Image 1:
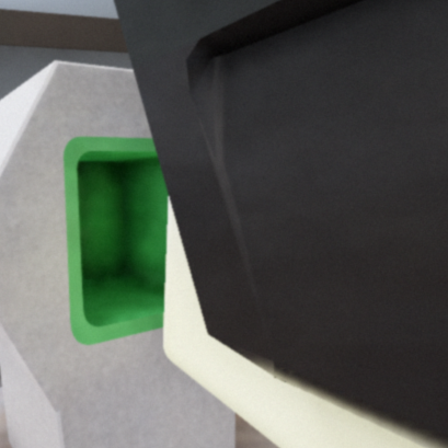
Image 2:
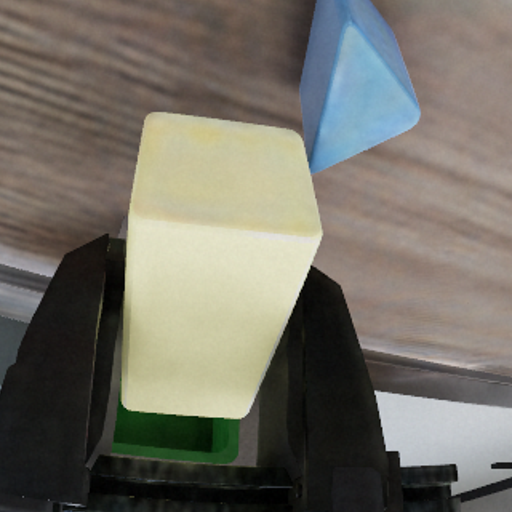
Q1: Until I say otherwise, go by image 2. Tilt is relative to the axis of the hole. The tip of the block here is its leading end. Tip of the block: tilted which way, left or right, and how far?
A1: 2° to the right
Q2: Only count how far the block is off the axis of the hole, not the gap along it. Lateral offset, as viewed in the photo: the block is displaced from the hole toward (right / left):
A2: Right
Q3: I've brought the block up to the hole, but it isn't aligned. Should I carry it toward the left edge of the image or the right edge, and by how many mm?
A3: The left edge, 2.1 mm
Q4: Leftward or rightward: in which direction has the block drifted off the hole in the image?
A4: Rightward
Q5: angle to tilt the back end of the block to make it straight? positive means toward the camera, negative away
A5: +9°
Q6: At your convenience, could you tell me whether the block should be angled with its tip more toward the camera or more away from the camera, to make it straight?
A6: Away
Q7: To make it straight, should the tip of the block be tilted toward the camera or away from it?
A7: The tip should be tilted 9° away from the camera.
